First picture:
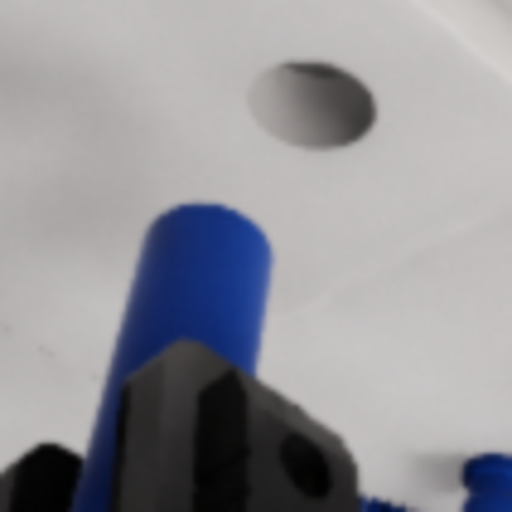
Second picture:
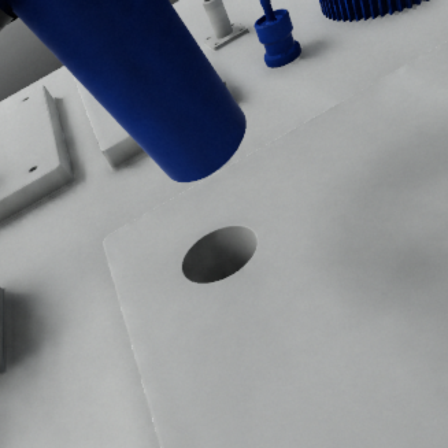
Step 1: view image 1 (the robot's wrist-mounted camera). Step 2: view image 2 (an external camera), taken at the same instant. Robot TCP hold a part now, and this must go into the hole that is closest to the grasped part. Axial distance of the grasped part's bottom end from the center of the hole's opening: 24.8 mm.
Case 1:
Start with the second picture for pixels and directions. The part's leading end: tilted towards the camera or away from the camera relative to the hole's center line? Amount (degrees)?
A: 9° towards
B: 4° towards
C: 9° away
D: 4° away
C
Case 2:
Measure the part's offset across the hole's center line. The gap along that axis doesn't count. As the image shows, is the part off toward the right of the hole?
Yes
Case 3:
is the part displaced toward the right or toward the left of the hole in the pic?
toward the right
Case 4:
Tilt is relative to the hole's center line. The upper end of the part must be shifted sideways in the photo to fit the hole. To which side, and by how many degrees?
Right, 11°
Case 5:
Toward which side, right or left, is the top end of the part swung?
left
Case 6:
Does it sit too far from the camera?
No.
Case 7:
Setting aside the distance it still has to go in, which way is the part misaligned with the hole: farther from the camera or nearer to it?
Nearer
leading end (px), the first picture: [207, 253]
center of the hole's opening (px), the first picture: [310, 107]
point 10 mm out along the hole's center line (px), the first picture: [302, 166]
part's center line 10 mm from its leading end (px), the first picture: [196, 309]
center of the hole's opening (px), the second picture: [218, 252]
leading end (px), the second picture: [205, 144]
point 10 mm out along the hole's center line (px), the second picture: [197, 215]
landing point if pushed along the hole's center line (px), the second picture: [258, 253]
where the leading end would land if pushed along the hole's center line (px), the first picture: [236, 101]
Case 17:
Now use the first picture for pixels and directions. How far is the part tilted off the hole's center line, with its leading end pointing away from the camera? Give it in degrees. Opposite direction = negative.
+15
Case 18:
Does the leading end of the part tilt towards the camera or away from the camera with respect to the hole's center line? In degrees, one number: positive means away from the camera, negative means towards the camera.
+15
